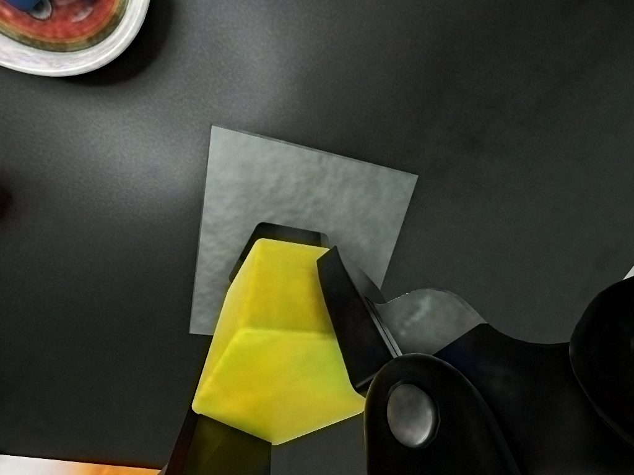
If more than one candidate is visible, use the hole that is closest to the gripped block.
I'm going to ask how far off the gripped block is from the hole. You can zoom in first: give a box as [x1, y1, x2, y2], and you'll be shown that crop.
[160, 90, 470, 400]
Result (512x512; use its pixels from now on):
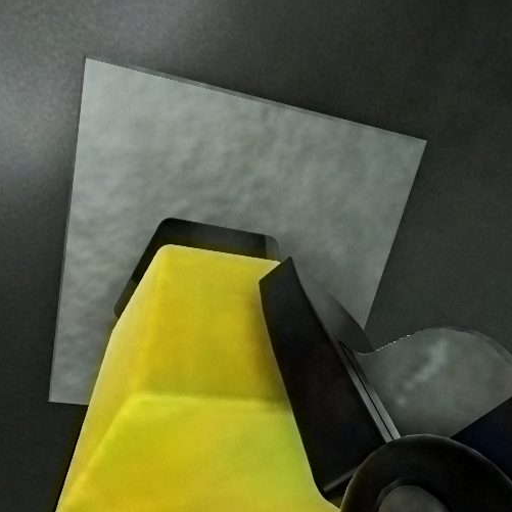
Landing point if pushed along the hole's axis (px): [208, 297]
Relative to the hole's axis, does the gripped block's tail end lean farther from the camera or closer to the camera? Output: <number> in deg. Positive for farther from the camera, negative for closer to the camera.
+7.5
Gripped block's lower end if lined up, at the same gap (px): [208, 323]
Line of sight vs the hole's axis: 25.6°
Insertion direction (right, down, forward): [-0.14, -0.30, 0.94]
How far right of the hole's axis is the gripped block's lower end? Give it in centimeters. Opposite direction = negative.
+0.03
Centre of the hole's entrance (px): [207, 299]
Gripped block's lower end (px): [209, 321]
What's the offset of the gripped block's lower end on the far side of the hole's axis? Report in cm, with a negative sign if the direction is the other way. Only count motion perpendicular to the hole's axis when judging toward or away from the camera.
-0.03
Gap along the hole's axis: 1.22 cm
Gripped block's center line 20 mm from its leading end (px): [212, 389]
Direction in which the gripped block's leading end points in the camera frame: [-0.13, -0.43, 0.89]
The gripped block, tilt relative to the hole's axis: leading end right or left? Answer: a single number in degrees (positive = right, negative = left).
+0.5
